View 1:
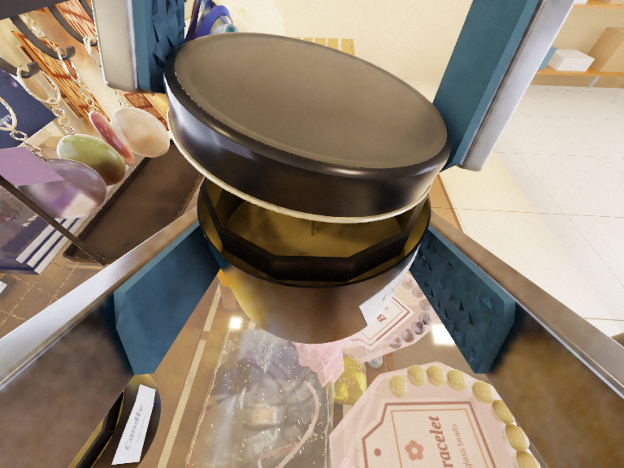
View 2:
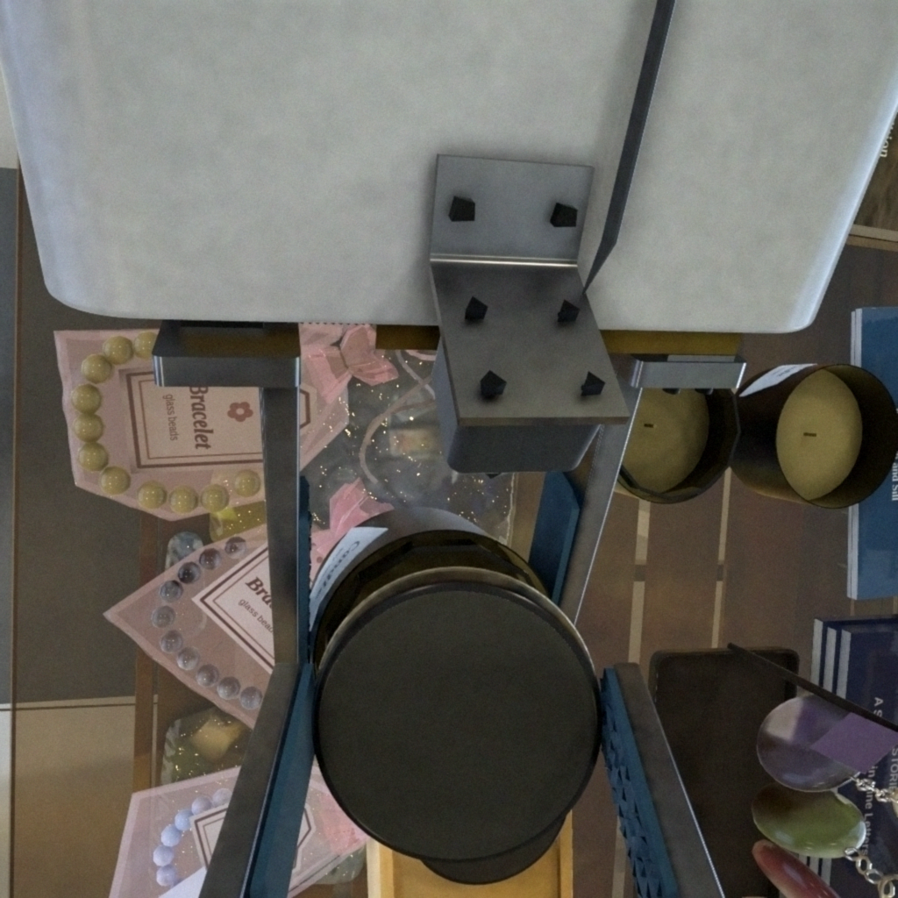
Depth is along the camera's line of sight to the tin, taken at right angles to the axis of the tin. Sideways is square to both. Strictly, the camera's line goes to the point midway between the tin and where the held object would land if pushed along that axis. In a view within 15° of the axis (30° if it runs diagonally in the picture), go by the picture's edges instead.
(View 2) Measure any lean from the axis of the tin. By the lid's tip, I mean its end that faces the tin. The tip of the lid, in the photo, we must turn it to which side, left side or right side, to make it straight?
left
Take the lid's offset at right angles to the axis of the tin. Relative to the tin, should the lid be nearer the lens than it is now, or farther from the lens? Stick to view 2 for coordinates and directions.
Nearer
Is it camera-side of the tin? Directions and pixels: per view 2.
No.
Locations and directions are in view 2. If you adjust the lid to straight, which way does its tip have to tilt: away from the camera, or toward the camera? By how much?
Toward the camera, 6 degrees
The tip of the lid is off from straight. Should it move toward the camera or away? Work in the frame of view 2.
toward
